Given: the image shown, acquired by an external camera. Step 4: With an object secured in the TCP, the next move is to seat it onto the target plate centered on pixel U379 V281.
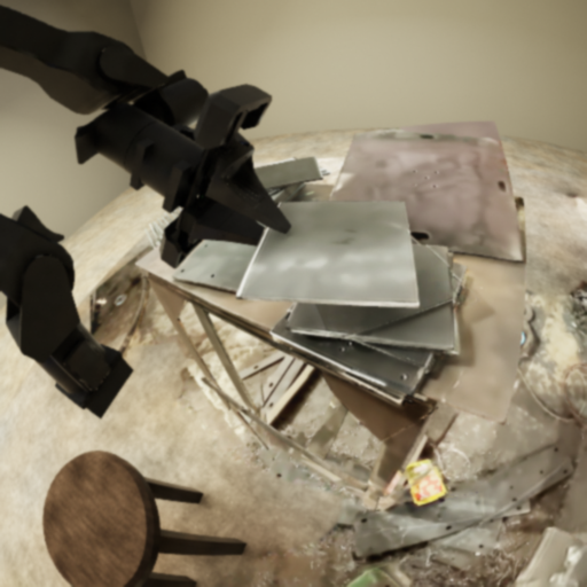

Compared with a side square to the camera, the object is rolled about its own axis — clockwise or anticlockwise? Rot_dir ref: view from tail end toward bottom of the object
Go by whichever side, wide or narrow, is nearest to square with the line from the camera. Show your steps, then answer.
Across its bottom, its midline runs from [260, 244] to [411, 246]
Square to the camera, that would run from [257, 251] to [409, 238]
So it's rolled about 9° clockwise
Answer: clockwise

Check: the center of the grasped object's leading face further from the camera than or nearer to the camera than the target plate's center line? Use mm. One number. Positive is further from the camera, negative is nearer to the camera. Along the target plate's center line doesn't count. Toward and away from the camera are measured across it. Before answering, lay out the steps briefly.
Bottom at [333, 244], target plate at [379, 281]
Gap along the axis ≈ 36.5 mm
Pushed straight on, it lands at [338, 279]
Its miss has a component of 5.4 px further from the camera
Scale that way ≈ 0.74 px/mm
Offset = 5.4 / 0.74 = 7.3 mm
Answer: 7.3

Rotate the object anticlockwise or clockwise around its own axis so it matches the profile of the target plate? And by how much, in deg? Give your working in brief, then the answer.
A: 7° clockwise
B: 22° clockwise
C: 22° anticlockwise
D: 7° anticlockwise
Across its bottom, its midline runs from [260, 244] to [411, 246]
Matched to the target plate, that would run from [263, 238] to [411, 253]
So it's rolled about 7° anticlockwise
Answer: A

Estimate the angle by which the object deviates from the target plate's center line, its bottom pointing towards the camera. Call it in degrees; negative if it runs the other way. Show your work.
Bottom at [333, 244]
10 mm back along its center line: [332, 234]
If it were straight, that would be at [331, 233]
The difference has a component of 0.7 px nearer to the camera
At about 0.64 px/mm, that's 0.7 / 0.64 = 1.1 mm
Its tail end leans asin(1.1 / 10) = 6° that way, so its bottom points further from the camera
Answer: -6

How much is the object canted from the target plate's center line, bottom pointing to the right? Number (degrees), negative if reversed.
-3
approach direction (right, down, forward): [0.20, 0.74, 0.64]
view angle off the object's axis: 52°
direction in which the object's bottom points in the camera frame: [0.16, 0.67, 0.73]
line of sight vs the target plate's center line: 50°
